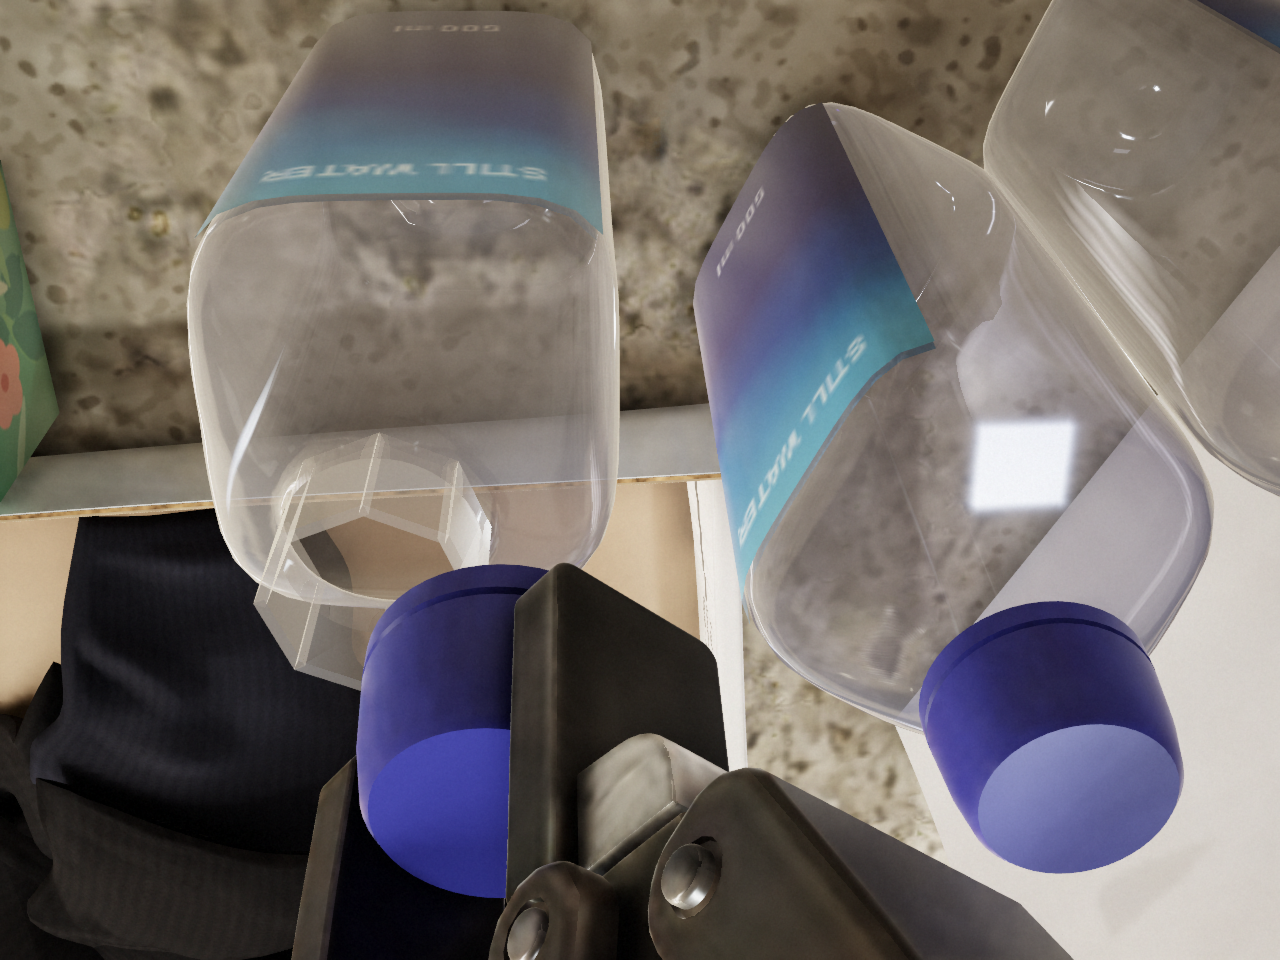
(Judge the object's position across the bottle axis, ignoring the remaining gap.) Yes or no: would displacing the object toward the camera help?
Yes

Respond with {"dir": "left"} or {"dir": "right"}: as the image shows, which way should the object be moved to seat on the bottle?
{"dir": "left"}

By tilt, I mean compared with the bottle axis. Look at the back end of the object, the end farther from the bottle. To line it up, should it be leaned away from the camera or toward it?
Toward it
